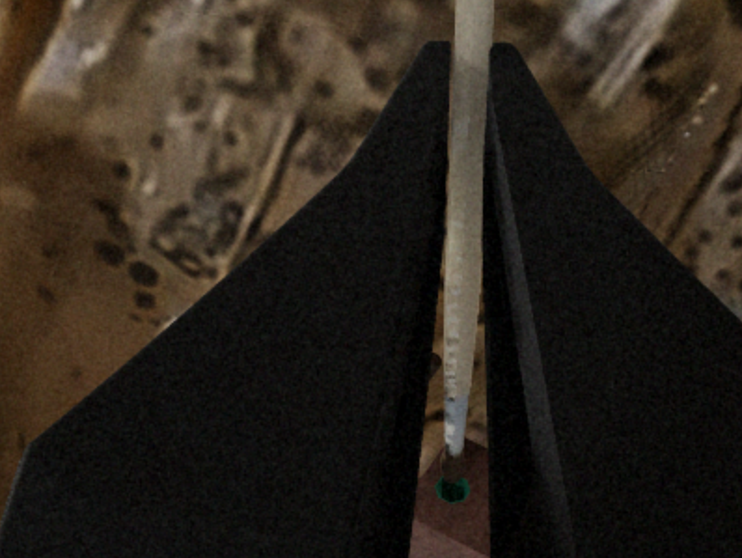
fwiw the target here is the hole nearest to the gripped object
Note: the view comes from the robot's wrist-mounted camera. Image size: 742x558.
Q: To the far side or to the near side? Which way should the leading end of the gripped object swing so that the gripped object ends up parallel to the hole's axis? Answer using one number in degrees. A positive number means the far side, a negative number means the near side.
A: -2
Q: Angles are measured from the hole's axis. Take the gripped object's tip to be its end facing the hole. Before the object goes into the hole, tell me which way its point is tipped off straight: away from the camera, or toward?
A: Away
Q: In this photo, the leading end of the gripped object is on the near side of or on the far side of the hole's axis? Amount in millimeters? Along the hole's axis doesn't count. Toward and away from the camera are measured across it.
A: far side, 3 mm
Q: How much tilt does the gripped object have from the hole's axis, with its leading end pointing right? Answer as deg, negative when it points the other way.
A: 1
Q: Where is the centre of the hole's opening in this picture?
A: (452, 488)
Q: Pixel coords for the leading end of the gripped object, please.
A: (452, 475)
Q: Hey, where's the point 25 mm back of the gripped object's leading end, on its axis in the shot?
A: (454, 431)
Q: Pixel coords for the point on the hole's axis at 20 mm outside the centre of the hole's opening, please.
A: (456, 453)
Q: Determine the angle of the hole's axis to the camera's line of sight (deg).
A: 24 deg
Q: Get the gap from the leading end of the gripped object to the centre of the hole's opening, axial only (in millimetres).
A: 1 mm
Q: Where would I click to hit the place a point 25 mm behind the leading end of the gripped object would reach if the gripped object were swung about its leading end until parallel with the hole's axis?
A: (456, 428)
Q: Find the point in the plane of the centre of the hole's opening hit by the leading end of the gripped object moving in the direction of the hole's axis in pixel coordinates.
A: (451, 478)
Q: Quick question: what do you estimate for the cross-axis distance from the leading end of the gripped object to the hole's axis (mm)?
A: 3 mm
